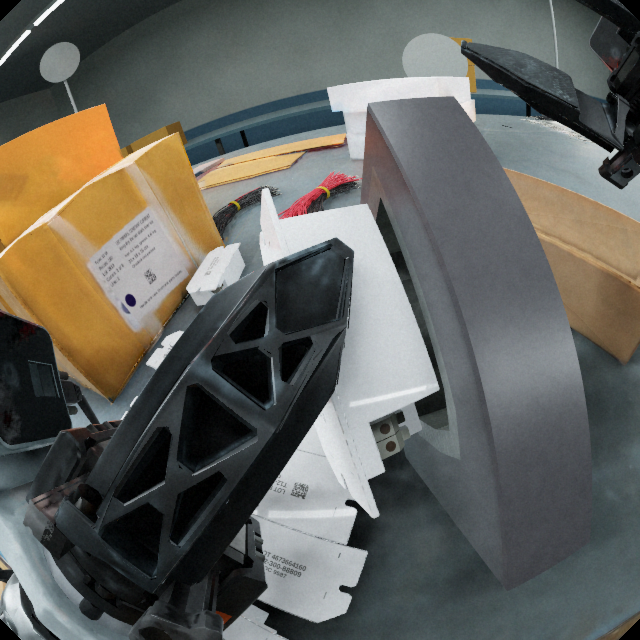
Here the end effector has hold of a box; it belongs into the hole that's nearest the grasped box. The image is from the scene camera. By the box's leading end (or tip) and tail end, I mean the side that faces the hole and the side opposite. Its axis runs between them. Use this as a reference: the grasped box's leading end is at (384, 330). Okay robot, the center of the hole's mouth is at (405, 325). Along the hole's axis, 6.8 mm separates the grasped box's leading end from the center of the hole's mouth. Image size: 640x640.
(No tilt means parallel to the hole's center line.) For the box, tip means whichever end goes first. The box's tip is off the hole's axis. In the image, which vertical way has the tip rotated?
Up
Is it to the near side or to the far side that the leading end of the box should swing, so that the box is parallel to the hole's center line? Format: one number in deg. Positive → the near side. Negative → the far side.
16
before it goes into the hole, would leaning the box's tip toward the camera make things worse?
no
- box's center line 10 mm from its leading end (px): (354, 340)
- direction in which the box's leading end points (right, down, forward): [0.93, -0.28, 0.25]
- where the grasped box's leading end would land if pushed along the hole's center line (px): (405, 324)
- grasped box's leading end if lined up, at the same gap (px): (383, 331)
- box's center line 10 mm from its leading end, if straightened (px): (351, 339)
